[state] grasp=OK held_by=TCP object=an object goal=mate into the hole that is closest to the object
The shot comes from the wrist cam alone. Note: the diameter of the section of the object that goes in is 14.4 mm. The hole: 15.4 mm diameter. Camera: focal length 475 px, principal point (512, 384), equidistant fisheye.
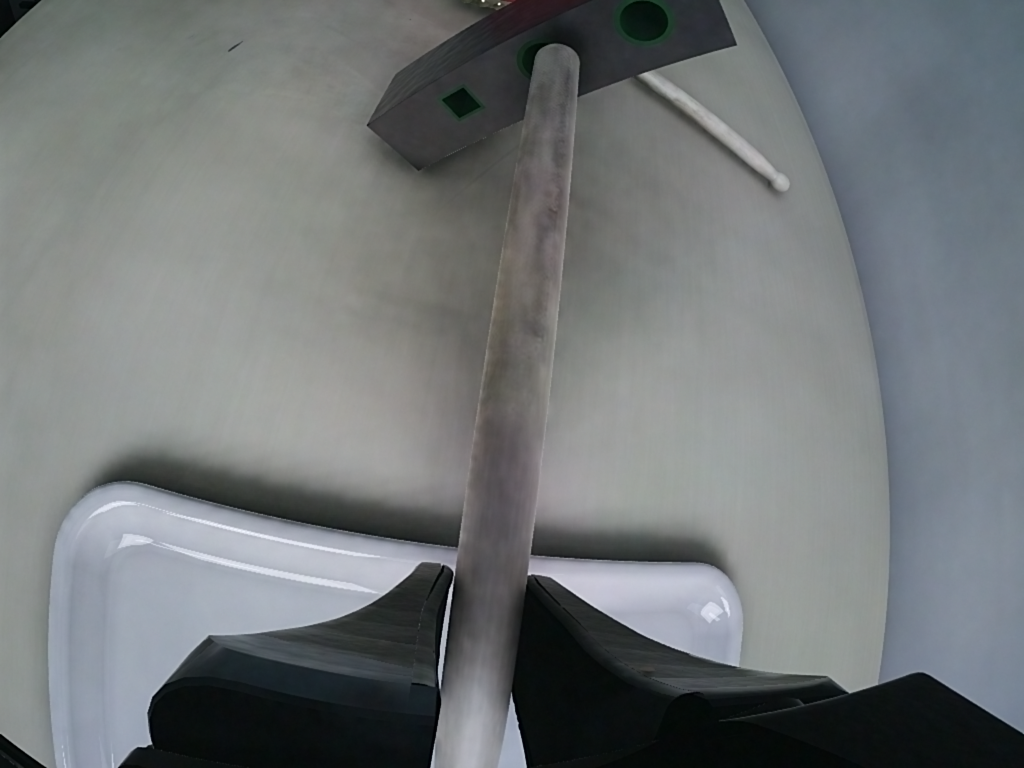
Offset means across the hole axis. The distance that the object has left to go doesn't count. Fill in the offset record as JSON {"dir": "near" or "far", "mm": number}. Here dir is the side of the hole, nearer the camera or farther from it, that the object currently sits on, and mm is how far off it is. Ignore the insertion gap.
{"dir": "near", "mm": 6.3}
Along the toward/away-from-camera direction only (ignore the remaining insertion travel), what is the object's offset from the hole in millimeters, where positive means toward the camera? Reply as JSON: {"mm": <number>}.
{"mm": 6.3}
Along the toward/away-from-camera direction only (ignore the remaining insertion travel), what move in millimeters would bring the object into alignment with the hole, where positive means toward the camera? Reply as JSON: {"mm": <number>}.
{"mm": -6.3}
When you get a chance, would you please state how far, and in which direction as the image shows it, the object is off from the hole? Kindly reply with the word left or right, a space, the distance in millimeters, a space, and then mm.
right 4.1 mm
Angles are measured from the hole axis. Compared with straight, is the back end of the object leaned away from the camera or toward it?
Away from the camera
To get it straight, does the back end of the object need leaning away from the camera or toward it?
Toward the camera
